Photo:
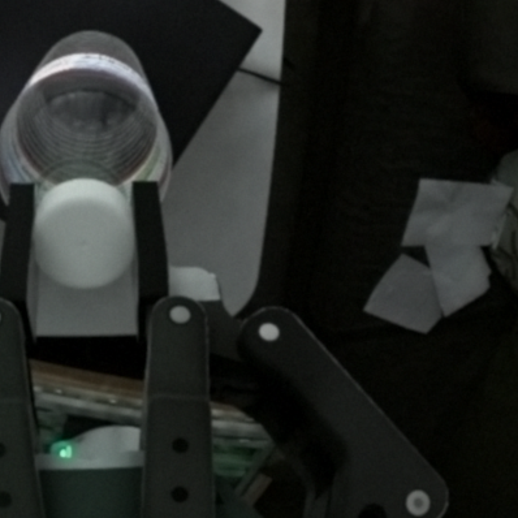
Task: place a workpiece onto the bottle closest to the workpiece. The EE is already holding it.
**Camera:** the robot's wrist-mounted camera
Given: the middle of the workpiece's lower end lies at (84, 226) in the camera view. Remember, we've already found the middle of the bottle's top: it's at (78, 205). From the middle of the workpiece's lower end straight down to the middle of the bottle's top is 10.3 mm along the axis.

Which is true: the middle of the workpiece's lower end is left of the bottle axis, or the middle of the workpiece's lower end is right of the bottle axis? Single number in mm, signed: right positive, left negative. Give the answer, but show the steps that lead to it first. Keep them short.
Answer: Leading end at (84, 226), bottle at (78, 205)
Gap along the axis ≈ 10.3 mm
Pushed straight on, it lands at (85, 210)
Its miss has a component of 7.0 px right
Scale that way ≈ 3.47 px/mm
Offset = 7.0 / 3.47 = 2.0 mm
Answer: 2.0

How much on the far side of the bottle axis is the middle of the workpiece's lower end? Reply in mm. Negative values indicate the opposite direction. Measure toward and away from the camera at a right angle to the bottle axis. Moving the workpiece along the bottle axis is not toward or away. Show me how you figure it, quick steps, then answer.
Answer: Leading end at (84, 226), bottle at (78, 205)
Gap along the axis ≈ 10.3 mm
Pushed straight on, it lands at (85, 210)
Its miss has a component of 4.9 px farther from the camera
Scale that way ≈ 3.15 px/mm
Offset = 4.9 / 3.15 = 1.6 mm
Answer: 1.6

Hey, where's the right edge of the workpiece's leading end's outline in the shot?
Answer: (135, 229)

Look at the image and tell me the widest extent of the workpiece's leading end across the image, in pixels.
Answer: 101

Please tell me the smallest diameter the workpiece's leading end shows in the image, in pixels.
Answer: 92

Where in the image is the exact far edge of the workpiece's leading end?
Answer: (81, 271)

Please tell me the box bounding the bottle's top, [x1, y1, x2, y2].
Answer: [30, 158, 127, 248]

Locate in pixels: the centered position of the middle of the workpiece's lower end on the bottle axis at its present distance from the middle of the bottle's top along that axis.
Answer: (77, 221)
